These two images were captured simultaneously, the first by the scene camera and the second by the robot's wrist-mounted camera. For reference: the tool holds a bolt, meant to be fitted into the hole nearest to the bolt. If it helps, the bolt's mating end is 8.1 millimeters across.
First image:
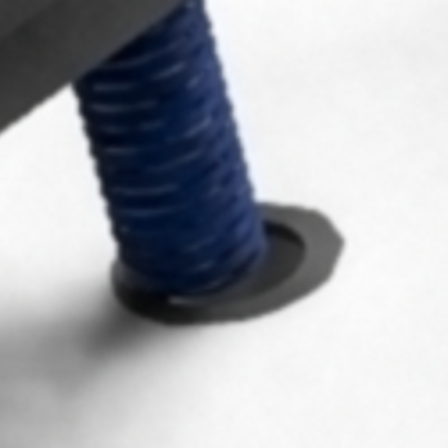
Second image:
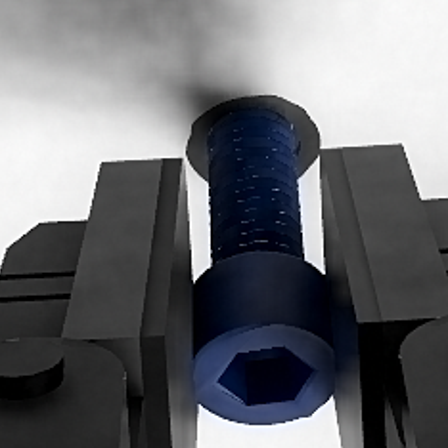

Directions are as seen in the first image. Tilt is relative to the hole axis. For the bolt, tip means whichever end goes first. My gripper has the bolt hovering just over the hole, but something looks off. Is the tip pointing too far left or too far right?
Too far right.

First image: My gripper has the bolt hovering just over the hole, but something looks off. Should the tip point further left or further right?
Further left.

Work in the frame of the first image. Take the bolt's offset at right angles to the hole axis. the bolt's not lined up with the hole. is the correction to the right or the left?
to the right
